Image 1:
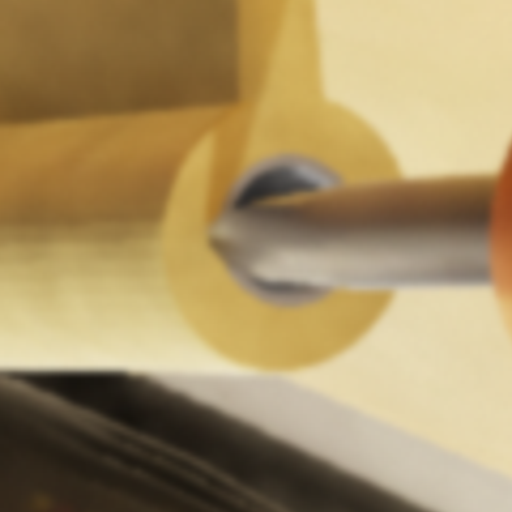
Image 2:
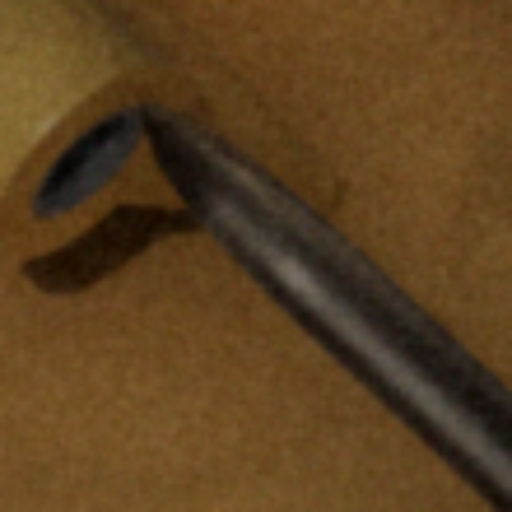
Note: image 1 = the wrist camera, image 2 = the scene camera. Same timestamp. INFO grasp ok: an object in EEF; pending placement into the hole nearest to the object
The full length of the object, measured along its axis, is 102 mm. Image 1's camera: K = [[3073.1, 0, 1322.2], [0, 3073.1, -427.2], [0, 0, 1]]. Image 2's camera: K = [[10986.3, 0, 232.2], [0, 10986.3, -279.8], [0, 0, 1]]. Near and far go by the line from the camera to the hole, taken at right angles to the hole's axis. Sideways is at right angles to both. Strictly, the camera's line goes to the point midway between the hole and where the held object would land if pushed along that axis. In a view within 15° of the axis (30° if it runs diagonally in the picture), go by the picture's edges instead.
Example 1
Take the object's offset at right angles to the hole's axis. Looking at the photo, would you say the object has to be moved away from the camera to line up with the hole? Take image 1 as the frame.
Yes

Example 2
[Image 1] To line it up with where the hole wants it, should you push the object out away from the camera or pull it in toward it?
Push out
